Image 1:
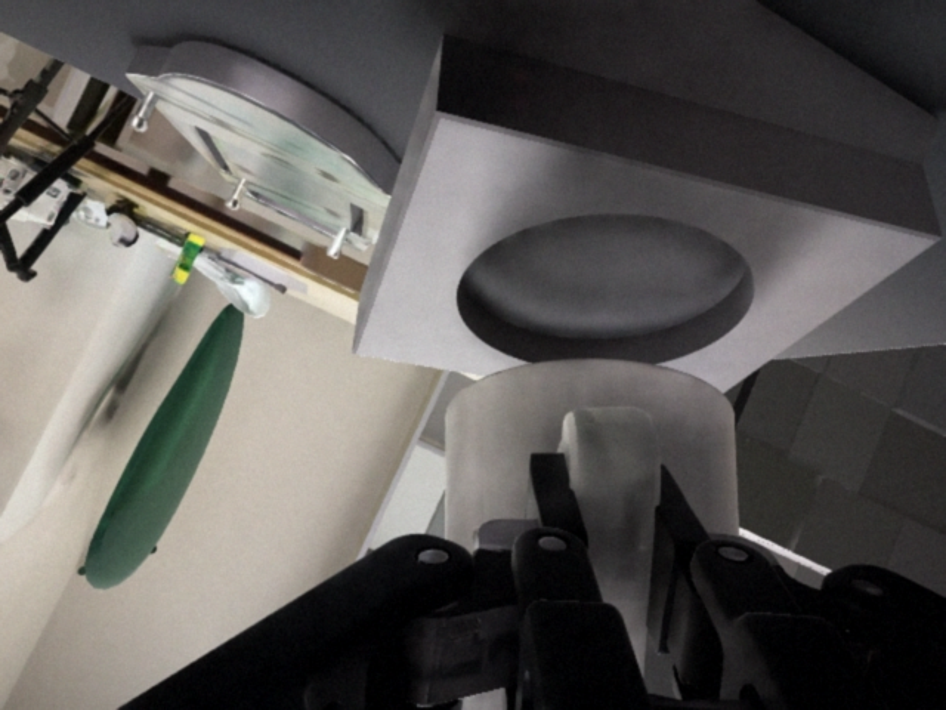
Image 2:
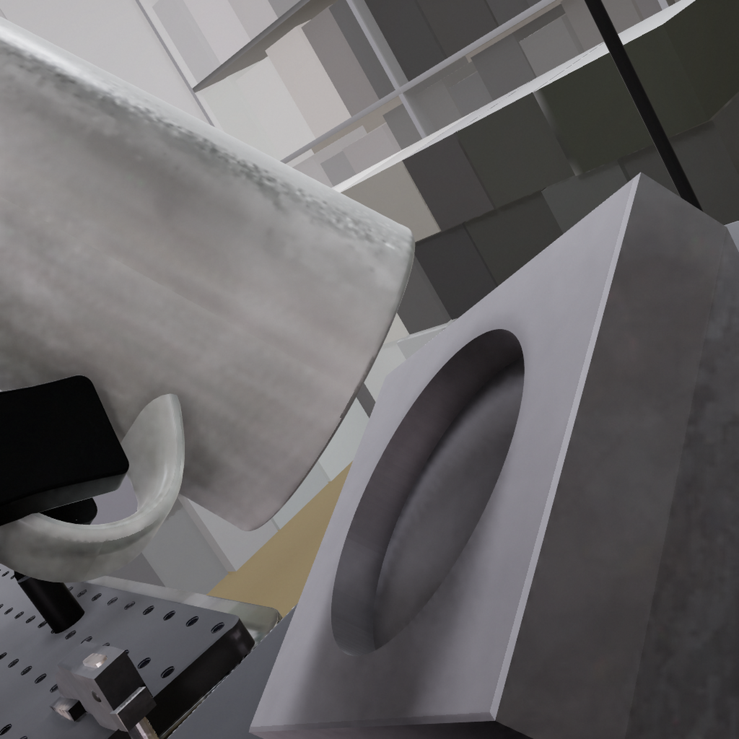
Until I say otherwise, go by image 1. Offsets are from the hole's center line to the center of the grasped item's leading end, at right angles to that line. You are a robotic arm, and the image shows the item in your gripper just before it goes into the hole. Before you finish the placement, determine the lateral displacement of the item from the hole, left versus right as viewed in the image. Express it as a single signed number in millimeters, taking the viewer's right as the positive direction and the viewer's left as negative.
-5.4 mm
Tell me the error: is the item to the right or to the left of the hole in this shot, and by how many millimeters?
To the left, 5.4 millimeters
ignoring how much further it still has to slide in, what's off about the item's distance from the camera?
it's too far
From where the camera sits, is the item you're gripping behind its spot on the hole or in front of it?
Behind
